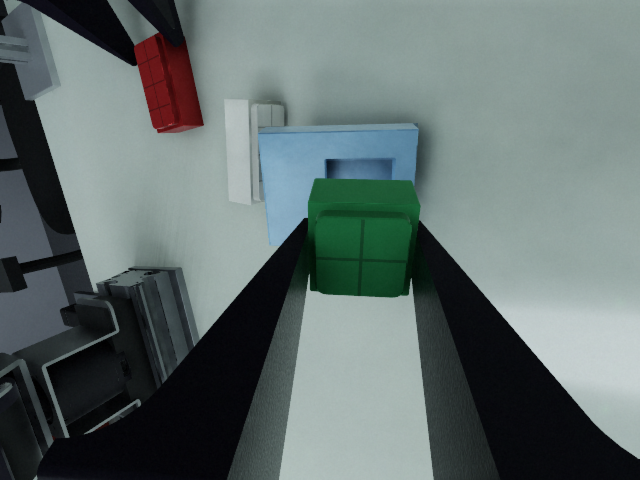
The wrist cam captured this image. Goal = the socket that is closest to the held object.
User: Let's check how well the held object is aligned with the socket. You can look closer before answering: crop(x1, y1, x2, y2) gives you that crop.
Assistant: crop(240, 80, 460, 300)
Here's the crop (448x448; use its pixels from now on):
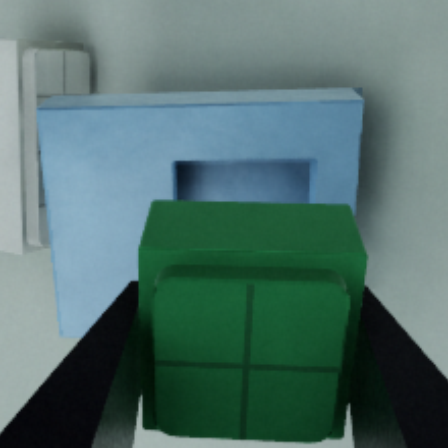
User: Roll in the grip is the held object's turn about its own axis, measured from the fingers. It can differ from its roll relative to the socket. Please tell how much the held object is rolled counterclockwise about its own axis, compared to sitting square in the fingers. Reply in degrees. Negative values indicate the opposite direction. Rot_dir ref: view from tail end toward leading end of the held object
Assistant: -1
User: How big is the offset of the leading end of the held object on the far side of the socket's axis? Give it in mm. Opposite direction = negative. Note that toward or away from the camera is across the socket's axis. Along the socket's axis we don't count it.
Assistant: -9.5
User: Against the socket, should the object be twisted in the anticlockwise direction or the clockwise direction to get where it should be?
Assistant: anticlockwise
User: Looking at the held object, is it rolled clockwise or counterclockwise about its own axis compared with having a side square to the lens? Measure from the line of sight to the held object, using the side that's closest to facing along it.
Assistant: clockwise
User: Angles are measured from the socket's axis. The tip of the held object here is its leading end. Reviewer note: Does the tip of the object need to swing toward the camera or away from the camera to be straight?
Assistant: The tip needs to swing 4° away from the camera.
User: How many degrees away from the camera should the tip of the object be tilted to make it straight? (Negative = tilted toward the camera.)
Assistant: 4°
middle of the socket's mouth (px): (243, 229)
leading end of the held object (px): (245, 291)
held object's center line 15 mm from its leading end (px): (246, 335)
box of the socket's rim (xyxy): [171, 158, 317, 293]
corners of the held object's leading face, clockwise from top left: (150, 199), (351, 204), (331, 374), (153, 366)
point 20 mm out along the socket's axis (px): (245, 256)
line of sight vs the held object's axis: 26°
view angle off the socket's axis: 18°
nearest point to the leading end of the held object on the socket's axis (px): (251, 341)
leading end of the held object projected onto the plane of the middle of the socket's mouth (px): (239, 192)
